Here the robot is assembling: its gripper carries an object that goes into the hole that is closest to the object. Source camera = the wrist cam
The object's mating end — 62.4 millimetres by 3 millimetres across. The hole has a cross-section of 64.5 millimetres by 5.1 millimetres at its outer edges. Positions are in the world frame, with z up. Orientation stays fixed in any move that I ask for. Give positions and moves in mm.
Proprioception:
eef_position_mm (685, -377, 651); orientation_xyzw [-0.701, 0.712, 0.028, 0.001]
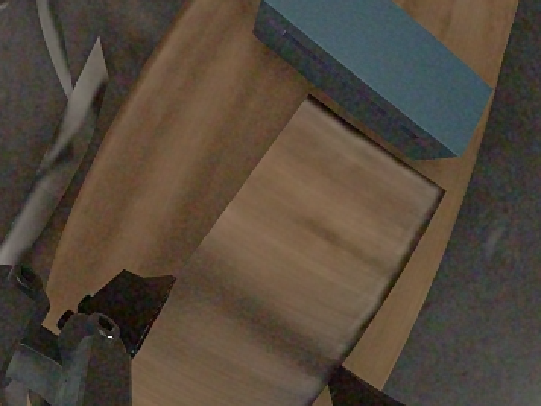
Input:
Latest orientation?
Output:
[-0.701, 0.712, 0.028, 0.001]
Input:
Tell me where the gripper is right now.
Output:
(685, -377, 651)
